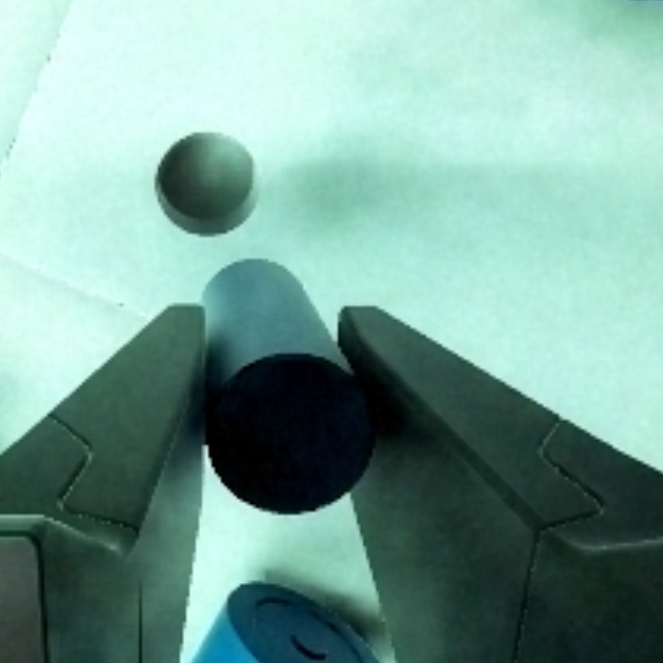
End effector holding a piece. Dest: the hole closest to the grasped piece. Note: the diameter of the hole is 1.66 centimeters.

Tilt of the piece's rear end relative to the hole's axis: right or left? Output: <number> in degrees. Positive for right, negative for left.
0
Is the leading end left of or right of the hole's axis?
right
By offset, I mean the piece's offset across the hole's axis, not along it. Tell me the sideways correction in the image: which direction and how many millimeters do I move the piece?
Left, 5.7 mm
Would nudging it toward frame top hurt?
No
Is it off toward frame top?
No
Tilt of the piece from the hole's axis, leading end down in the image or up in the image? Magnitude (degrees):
down, 3°
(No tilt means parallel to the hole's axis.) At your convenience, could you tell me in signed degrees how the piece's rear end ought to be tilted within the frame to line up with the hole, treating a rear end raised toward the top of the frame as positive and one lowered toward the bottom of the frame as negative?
-3°
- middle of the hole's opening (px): (208, 184)
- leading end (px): (253, 312)
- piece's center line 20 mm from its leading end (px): (265, 350)
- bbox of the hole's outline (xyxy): [156, 131, 260, 235]
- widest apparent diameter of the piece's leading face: 111 px
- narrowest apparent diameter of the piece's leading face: 107 px
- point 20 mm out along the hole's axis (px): (213, 206)
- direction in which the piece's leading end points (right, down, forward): [-0.02, -0.17, 0.99]
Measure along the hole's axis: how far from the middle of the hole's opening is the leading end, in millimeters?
Hard to tell when looking along the axis: about 14 to 31 mm. A look from the side would help.
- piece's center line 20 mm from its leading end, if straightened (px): (266, 358)
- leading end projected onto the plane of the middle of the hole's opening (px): (243, 274)
